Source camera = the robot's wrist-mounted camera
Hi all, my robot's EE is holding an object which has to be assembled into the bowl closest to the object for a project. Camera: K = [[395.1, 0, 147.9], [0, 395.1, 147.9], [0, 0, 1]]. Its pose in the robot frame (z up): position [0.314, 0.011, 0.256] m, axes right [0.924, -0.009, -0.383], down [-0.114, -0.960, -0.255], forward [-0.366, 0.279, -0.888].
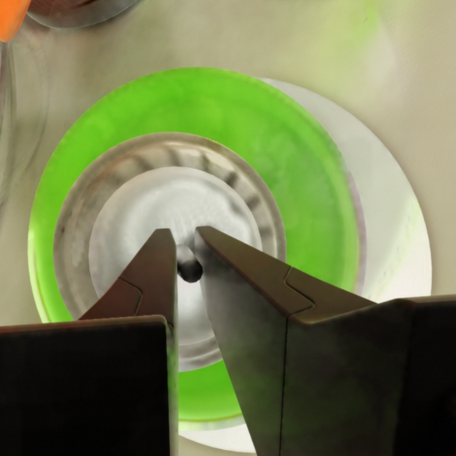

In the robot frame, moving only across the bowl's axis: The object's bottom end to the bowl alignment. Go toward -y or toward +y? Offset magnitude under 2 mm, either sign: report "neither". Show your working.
Move toward the bottom of the picture ≈ -7.4 mm, along [-0.19, -0.98, 0.00]
Move further from the camera ≈ 16.1 mm, along [-0.98, 0.19, 0.00]
y: -7.4 × -0.98 + 16.1 × 0.19 = 10.3 mm
So: +y
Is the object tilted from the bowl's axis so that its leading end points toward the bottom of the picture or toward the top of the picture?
up
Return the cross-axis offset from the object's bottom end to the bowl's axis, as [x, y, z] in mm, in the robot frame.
[-14.4, 10.3, 0.0]
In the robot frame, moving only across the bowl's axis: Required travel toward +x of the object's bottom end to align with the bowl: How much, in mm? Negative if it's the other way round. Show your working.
Move toward the bottom of the picture ≈ -7.4 mm, along [-0.19, -0.98, 0.00]
Move further from the camera ≈ 16.1 mm, along [-0.98, 0.19, 0.00]
x: -7.4 × -0.19 + 16.1 × -0.98 = -14.4 mm
So: -14.4
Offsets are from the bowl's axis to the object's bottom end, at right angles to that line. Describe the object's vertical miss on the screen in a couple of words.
Too far down
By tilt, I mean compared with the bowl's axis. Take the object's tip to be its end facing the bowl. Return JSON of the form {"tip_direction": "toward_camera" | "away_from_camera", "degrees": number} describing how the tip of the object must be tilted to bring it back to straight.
{"tip_direction": "toward_camera", "degrees": 26}
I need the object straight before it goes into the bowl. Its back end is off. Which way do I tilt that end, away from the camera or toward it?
Away from the camera.
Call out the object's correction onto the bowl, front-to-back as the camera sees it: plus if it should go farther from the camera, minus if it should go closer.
+16.1 mm
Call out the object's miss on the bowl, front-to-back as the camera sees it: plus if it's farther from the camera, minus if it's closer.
-16.1 mm
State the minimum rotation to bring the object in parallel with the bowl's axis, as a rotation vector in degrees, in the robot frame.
[-9, -25, 0]
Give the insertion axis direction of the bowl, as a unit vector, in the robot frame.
[0.00, 0.00, -1.00]
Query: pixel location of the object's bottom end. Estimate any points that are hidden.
(171, 247)
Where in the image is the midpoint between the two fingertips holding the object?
(179, 246)
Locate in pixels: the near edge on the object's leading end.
(284, 262)
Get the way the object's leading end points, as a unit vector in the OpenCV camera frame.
[-0.05, 0.12, 0.99]
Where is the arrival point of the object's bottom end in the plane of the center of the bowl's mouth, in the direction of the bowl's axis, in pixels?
(199, 250)
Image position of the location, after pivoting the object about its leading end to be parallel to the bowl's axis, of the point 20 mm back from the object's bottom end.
(149, 245)
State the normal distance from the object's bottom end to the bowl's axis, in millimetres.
17.7
